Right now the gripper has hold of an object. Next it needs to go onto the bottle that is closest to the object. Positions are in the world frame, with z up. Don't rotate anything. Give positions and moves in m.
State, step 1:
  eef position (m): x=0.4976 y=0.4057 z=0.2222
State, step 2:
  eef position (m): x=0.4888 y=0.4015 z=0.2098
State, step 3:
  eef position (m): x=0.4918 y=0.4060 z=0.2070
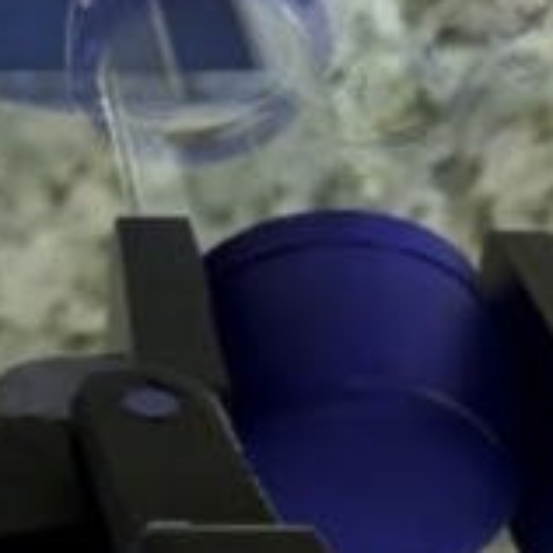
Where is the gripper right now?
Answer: x=0.4918 y=0.4060 z=0.2070
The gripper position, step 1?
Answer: x=0.4976 y=0.4057 z=0.2222
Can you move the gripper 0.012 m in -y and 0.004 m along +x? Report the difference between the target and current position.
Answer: x=0.0040 y=-0.0120 z=0.0000
